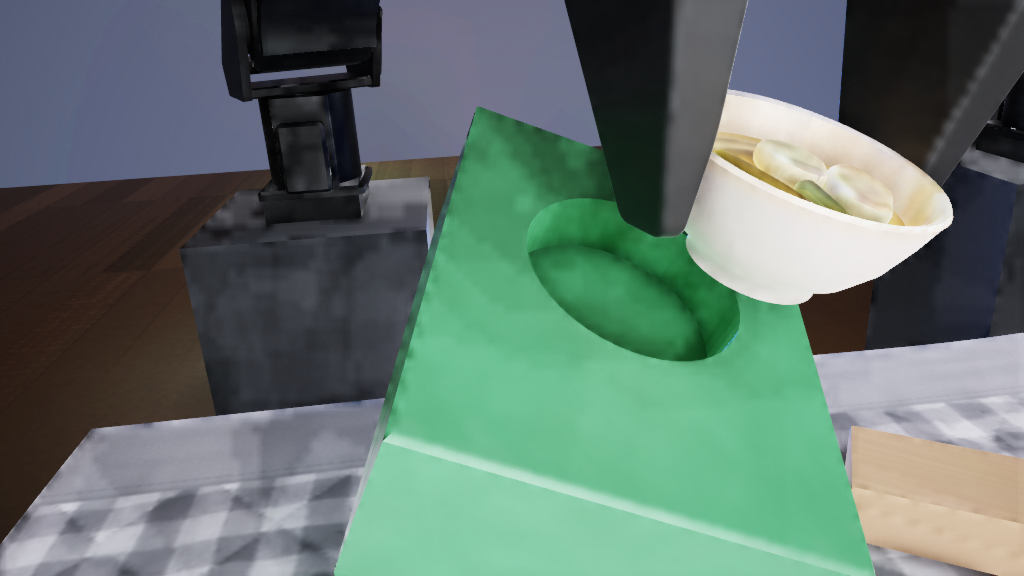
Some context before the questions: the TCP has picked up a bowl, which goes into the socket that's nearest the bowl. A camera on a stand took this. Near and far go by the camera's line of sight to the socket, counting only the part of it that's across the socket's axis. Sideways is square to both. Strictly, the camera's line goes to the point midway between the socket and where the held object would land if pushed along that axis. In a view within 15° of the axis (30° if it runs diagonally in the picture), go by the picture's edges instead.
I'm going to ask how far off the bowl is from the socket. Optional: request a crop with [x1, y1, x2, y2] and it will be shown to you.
[410, 6, 980, 576]
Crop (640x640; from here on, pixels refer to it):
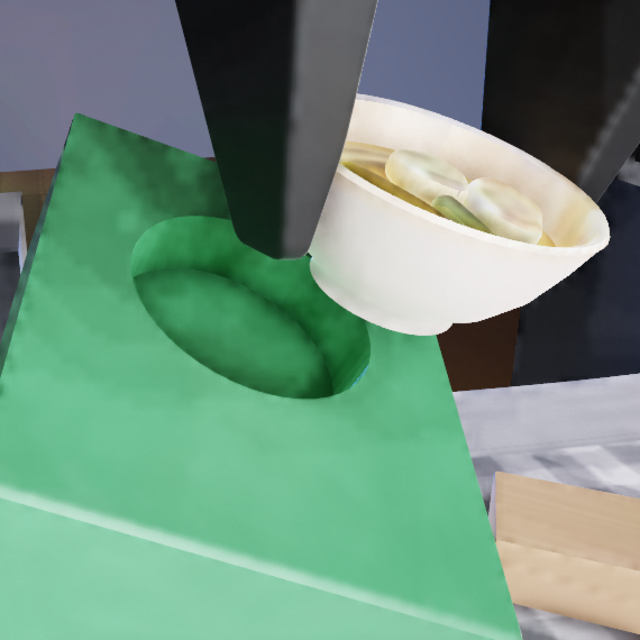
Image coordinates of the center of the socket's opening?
x=252, y=298
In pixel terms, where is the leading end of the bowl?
x=380, y=289
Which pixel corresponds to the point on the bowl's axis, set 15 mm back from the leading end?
x=429, y=196
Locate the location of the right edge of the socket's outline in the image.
x=366, y=370
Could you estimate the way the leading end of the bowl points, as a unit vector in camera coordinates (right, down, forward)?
[-0.26, 0.80, 0.55]
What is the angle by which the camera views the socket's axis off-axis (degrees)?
55.8
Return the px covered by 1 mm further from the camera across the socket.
3.6
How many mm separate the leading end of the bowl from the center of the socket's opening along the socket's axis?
15 mm
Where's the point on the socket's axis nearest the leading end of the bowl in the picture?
x=295, y=227
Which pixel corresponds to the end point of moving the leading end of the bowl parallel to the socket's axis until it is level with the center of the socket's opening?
x=331, y=358
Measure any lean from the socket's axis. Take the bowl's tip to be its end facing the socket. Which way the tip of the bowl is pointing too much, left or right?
It points too much to the right.
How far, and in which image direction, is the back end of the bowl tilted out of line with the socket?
7.1° to the left
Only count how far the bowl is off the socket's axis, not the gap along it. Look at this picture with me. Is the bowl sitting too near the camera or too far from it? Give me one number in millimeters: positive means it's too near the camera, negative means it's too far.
+2 mm
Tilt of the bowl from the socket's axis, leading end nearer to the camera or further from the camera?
Nearer
